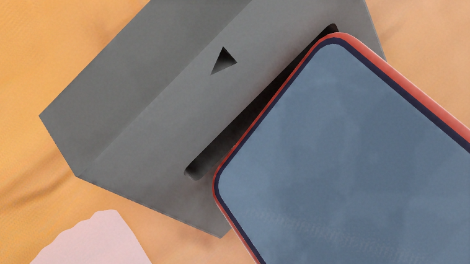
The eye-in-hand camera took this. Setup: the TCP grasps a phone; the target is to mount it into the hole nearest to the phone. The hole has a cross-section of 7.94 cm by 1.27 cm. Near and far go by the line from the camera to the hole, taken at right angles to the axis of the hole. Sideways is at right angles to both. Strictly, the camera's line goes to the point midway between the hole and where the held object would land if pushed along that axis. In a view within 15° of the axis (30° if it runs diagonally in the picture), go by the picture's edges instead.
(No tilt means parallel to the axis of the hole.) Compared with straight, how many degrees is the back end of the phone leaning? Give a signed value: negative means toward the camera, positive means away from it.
-4°
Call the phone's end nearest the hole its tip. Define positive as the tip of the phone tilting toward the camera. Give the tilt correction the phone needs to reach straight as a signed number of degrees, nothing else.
4
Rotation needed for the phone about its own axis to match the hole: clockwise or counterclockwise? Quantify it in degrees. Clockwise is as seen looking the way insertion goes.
Clockwise, 16 degrees
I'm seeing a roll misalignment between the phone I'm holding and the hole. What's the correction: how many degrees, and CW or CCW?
16° CW
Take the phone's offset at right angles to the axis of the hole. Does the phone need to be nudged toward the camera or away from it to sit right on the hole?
Away from it
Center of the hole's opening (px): (262, 104)
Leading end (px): (270, 110)
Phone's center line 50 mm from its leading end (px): (356, 206)
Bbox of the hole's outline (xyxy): [180, 19, 342, 182]
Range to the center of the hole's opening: 19.4 cm
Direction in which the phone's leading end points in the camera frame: [-0.49, -0.63, 0.61]
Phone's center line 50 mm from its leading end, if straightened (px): (366, 203)
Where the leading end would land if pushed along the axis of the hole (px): (261, 101)
